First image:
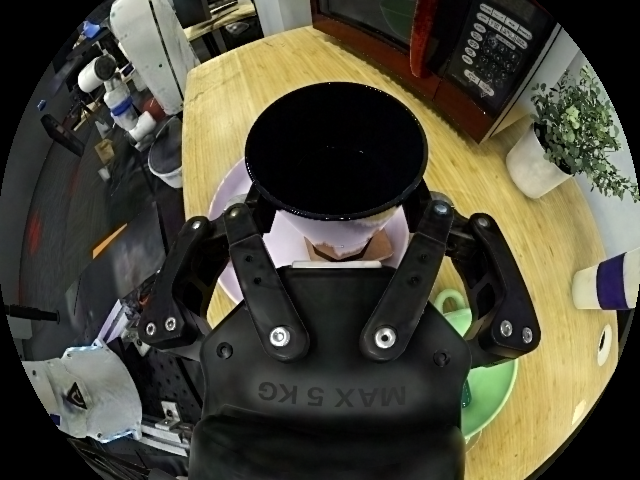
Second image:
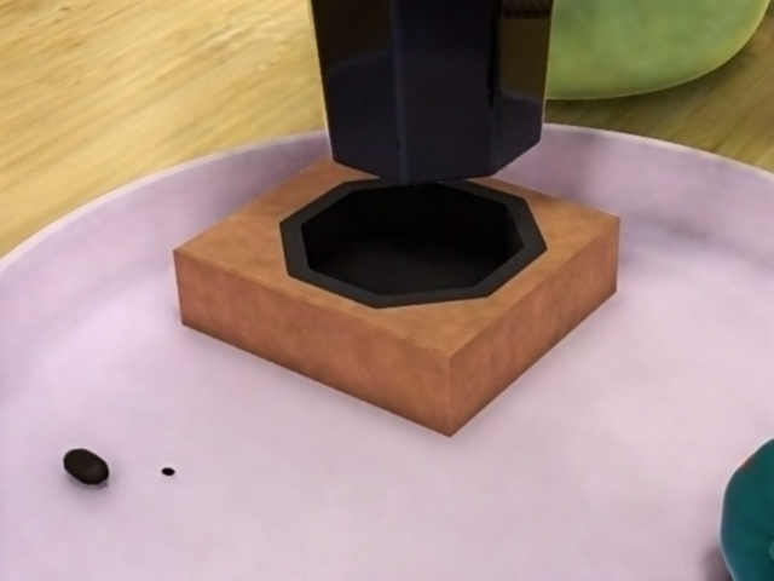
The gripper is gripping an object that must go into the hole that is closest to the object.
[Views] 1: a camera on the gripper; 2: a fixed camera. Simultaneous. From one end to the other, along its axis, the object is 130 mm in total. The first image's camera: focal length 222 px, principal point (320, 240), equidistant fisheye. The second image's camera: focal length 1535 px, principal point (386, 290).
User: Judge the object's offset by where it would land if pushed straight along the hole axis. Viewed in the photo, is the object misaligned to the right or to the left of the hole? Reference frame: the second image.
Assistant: Right

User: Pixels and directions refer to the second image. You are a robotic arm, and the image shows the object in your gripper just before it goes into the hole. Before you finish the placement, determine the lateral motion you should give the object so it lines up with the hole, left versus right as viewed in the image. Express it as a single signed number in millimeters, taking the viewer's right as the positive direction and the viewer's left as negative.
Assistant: -5.6 mm

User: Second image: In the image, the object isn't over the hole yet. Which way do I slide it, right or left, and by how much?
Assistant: Left, 5.6 mm

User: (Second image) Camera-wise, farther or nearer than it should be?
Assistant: Farther
